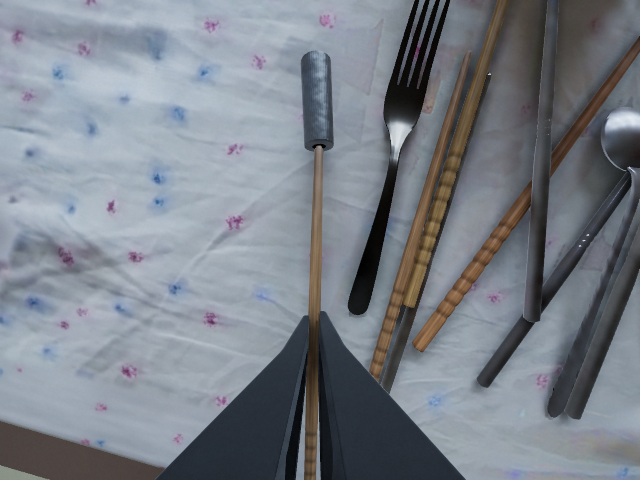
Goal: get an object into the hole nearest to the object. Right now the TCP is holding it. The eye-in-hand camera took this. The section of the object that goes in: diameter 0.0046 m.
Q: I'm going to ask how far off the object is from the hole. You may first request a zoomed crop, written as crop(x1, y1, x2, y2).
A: crop(280, 110, 380, 210)
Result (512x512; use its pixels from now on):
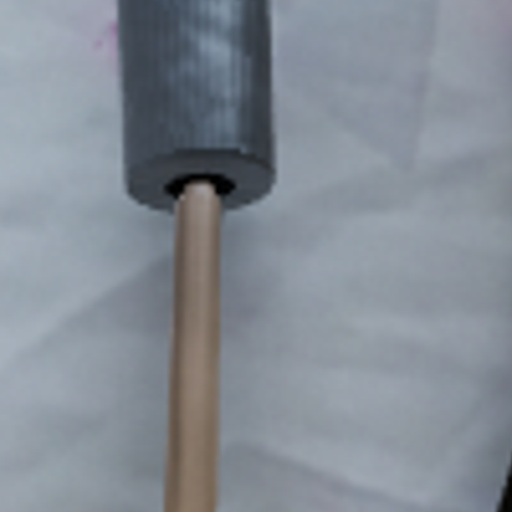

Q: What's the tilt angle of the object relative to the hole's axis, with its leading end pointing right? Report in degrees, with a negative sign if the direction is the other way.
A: 4

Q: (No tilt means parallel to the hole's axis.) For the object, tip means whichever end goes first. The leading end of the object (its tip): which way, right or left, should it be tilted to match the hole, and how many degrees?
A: Left, 4°

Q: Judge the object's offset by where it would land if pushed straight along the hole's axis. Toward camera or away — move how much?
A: 4.0 mm away from the camera.

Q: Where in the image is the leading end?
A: [199, 186]

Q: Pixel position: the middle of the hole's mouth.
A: [200, 187]

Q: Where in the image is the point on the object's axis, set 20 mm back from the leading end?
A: [193, 423]

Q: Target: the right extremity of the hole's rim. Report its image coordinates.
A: [235, 185]

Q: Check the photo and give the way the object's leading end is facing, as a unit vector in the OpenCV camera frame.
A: [0.03, -0.99, -0.16]

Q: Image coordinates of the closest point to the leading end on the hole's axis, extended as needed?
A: [200, 203]

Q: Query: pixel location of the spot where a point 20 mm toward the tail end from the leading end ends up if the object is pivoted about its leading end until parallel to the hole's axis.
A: [208, 421]

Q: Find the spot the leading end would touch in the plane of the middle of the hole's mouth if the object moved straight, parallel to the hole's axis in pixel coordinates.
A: [198, 169]
